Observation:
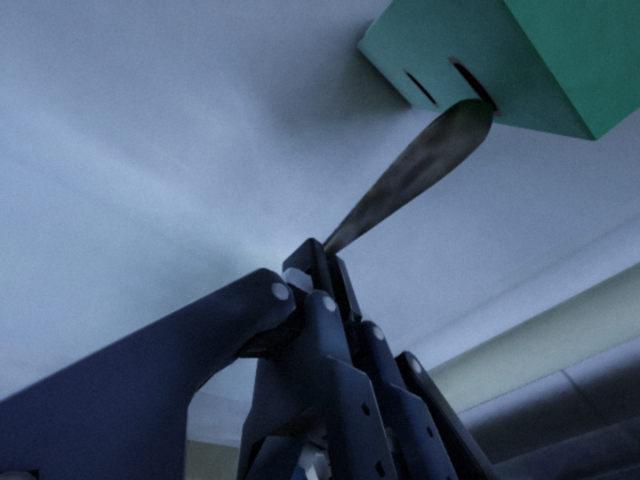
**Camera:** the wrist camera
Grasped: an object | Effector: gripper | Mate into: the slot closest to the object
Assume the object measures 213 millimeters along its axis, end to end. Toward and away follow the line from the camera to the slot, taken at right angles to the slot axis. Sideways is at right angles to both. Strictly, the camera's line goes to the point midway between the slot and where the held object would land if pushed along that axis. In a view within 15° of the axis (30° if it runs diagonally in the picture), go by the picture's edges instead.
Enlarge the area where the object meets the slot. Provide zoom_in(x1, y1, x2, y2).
zoom_in(310, 10, 590, 290)
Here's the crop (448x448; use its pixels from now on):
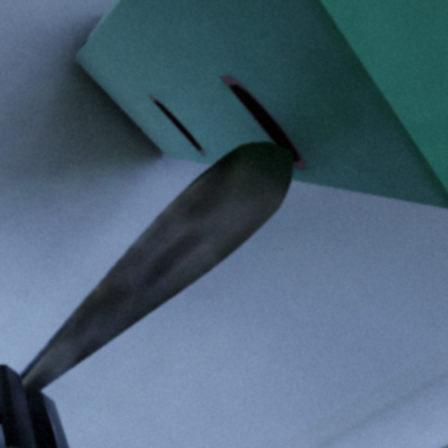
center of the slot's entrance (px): (268, 124)
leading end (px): (289, 153)
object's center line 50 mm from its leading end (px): (118, 302)
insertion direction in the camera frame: [0.62, -0.67, -0.40]
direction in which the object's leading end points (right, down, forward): [0.71, -0.64, -0.30]
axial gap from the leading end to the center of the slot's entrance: 2.1 mm
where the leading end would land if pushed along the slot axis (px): (297, 145)
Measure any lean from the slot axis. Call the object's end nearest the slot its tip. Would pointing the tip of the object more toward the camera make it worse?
No
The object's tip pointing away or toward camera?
away
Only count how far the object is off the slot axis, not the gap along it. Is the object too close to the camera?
Yes.
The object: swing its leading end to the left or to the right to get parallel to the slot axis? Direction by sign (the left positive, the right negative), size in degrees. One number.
5
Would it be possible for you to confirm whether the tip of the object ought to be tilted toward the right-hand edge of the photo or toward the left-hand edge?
It ought to be tilted toward the left-hand edge.
